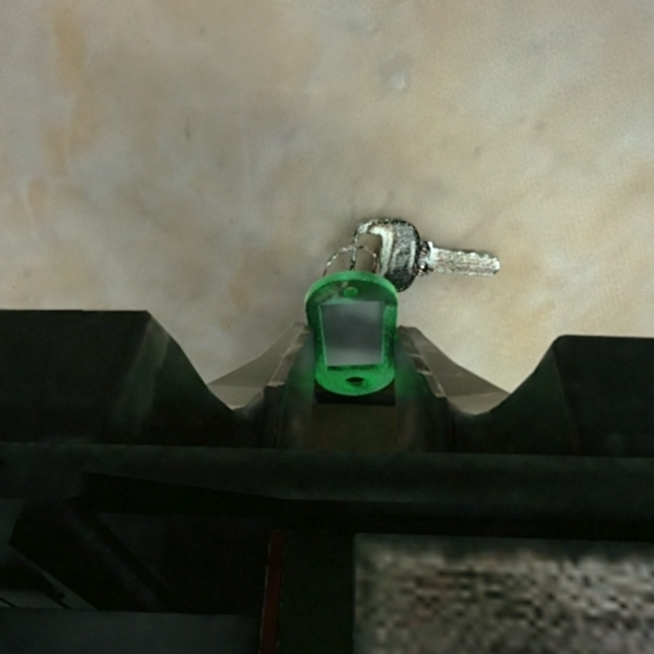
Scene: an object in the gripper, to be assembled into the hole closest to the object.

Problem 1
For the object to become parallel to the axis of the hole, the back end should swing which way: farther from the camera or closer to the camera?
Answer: farther
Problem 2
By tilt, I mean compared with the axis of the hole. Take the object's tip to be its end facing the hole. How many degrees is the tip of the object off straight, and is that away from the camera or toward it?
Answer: 4.1°, away from the camera
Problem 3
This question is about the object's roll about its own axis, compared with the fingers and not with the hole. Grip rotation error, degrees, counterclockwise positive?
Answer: +2.7°
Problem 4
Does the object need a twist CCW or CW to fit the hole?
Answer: It needs a 5.9° twist CW.
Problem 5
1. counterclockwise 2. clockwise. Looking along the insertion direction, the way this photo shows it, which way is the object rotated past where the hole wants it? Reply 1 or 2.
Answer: 1
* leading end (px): (355, 391)
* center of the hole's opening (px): (354, 398)
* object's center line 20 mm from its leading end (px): (353, 350)
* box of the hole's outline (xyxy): [313, 391, 396, 406]
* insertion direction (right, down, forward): [0.08, 0.67, 0.74]
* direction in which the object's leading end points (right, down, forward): [0.06, 0.62, 0.78]
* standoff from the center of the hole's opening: 3 mm
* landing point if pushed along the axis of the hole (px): (356, 397)
